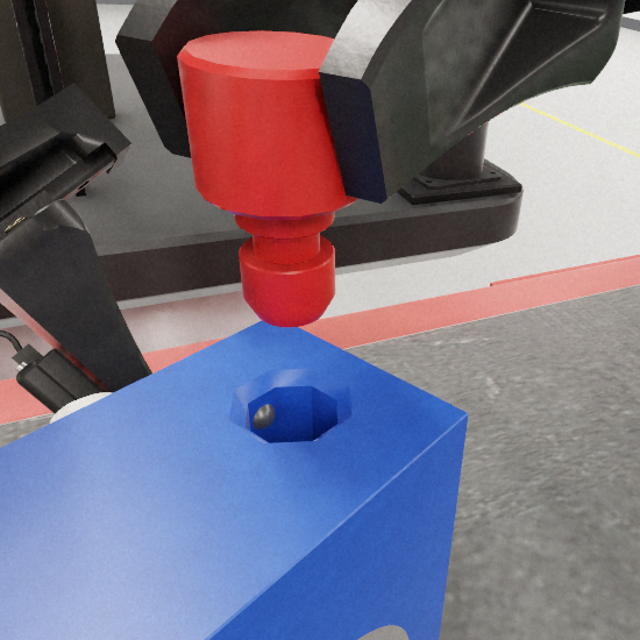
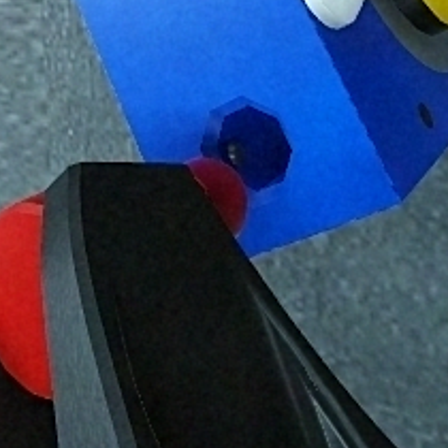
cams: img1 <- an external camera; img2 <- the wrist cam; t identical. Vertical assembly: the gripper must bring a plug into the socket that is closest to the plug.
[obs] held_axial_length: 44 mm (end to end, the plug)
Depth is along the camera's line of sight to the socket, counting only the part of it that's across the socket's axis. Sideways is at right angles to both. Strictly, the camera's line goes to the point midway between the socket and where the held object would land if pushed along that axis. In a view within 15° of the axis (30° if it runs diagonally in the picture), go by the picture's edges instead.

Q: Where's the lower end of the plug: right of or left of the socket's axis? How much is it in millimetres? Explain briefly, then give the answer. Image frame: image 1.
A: Leading end at [290, 309], socket at [291, 403]
Gap along the axis ≈ 17.7 mm
Pushed straight in, it lands at [294, 387]
Its miss has a component of 3.1 px right
Scale that way ≈ 5.34 px/mm
Offset = 3.1 / 5.34 = 0.6 mm
Answer: 0.6 mm right

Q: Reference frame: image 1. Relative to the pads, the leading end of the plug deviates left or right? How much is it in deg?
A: 0°

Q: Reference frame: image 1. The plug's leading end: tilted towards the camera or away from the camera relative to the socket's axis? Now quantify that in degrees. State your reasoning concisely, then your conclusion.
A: Leading end at [290, 309]
30 mm back along its center line: [281, 145]
If it were straight, that would be at [284, 143]
The difference has a component of 2.2 px towards the camera
At about 1.96 px/mm, that's 2.2 / 1.96 = 1.1 mm
Its tail end leans asin(1.1 / 30) = 2° that way, so its leading end points away from the camera
Answer: 2° away

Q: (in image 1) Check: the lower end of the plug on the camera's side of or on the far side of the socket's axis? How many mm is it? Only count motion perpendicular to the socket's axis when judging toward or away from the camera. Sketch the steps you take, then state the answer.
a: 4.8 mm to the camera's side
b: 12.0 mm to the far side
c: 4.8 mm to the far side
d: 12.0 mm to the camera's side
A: Image 1: leading end at [290, 309], socket at [291, 403]
Image 2: leading end at [220, 194], socket at [247, 151]
Let g be the gap along the axis, d the offset away from image 1's camera, and s the offset to the right in image 1
s ≈ 0.6 mm
In image 1 it looks 16.8 mm out along the axis: 0.78 g + 0.62 d = 16.8
In image 2 it looks 8.1 mm out along the axis: 0.58 g - 0.54 d + 0.61 s = 8.1
Solving: g = 17.8 mm, d = 4.8 mm
Answer: c

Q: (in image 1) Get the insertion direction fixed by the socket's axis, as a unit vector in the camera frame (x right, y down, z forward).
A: [-0.08, 0.84, 0.54]

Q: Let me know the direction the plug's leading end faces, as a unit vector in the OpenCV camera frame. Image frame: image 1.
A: [-0.07, 0.82, 0.57]

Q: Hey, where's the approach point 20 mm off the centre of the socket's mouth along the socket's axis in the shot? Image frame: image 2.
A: [193, 185]

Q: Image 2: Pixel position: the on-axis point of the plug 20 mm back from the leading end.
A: [150, 235]

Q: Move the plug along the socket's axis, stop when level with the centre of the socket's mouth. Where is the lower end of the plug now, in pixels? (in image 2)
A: [266, 163]
